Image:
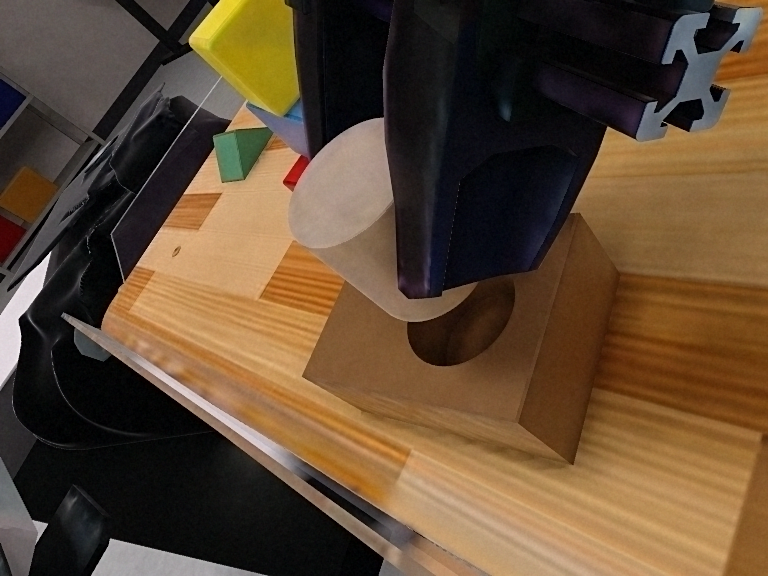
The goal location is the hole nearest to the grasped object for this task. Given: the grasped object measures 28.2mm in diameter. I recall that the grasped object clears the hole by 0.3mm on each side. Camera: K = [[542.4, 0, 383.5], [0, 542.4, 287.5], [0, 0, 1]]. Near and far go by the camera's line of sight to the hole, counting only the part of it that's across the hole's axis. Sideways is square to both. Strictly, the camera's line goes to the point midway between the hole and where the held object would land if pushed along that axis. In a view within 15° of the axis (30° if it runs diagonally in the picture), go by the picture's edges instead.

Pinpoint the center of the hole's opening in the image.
(457, 308)
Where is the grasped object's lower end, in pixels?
(430, 263)
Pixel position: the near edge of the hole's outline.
(493, 342)
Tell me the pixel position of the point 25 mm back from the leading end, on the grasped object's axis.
(362, 195)
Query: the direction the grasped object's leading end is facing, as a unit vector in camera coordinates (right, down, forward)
[0.56, 0.46, 0.69]
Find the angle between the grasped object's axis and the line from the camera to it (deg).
45°
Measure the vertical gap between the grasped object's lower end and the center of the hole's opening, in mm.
15.0 mm
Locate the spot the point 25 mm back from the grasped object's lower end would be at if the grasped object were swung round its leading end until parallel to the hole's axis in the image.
(356, 192)
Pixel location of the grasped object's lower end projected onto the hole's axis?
(421, 275)
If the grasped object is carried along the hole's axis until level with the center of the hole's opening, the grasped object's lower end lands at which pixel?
(466, 297)
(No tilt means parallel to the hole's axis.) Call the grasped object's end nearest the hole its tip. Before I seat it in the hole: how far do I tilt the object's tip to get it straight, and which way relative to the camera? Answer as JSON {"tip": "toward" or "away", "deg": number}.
{"tip": "toward", "deg": 5}
